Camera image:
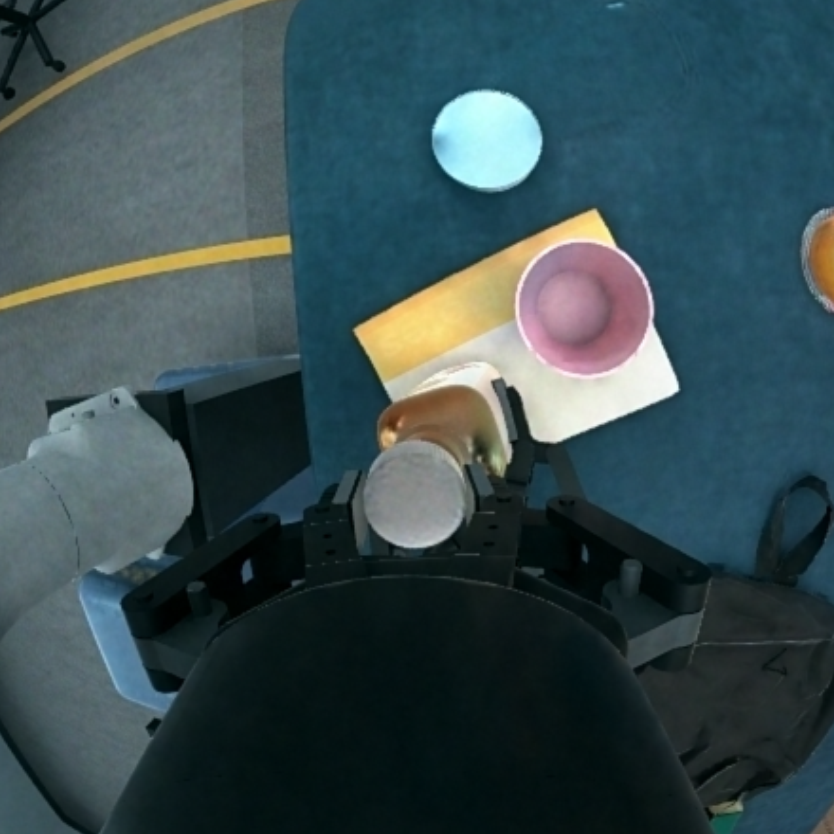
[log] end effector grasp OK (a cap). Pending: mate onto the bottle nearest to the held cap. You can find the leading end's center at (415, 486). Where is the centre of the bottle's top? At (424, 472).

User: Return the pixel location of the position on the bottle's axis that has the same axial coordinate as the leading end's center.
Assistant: (415, 487)
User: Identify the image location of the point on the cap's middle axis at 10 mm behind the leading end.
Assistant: (415, 496)
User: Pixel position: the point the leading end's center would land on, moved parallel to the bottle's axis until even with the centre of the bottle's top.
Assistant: (424, 472)
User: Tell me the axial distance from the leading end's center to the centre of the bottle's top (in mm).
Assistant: 17.8
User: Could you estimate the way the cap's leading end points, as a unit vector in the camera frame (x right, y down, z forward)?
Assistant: [0.03, -0.27, 0.96]
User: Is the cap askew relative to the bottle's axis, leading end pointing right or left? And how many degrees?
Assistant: 12° left
